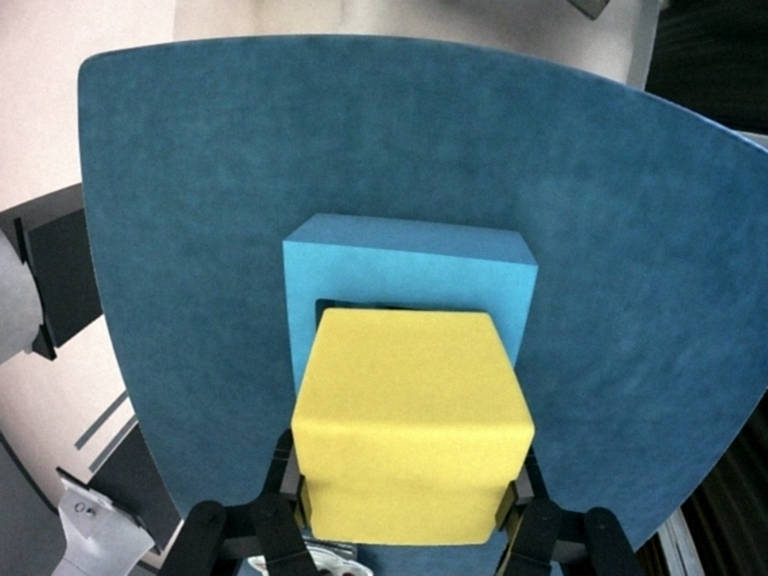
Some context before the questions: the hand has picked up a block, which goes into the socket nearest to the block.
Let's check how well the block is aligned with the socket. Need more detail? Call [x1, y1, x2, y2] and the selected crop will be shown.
[230, 176, 630, 576]
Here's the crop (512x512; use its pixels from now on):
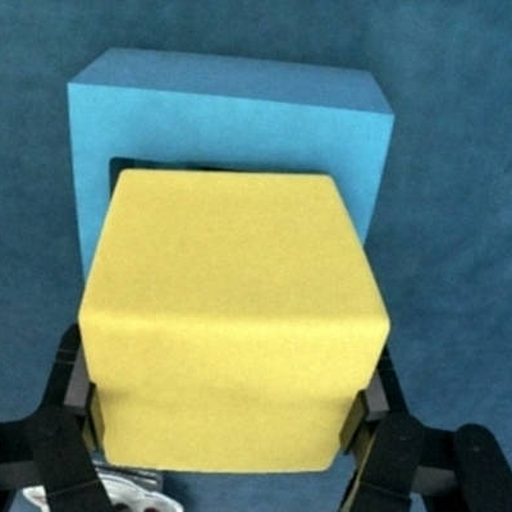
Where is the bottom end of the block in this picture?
(221, 254)
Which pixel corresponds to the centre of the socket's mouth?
(200, 246)
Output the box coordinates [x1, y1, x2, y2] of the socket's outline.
[107, 155, 306, 321]
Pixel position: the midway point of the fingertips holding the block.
(224, 336)
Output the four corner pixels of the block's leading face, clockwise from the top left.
(119, 166), (331, 172), (303, 321), (130, 317)
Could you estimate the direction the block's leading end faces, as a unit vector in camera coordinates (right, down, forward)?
[0.03, -0.43, 0.90]
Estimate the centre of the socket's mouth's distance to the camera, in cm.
19.5 cm
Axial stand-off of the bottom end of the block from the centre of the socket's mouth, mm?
11.4 mm
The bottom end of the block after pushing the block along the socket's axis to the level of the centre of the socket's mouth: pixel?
(225, 236)
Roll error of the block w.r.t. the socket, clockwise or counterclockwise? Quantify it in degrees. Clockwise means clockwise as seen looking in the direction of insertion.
1° counterclockwise
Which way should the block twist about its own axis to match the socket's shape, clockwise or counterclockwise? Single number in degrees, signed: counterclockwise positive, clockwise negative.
-1
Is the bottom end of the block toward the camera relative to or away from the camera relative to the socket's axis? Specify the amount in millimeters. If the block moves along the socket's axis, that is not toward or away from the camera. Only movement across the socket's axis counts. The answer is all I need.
7.3 mm toward
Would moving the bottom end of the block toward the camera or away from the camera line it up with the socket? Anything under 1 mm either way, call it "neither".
away
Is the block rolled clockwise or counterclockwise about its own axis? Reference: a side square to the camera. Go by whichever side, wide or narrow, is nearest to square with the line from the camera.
clockwise
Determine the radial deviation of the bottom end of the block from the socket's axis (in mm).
11.2
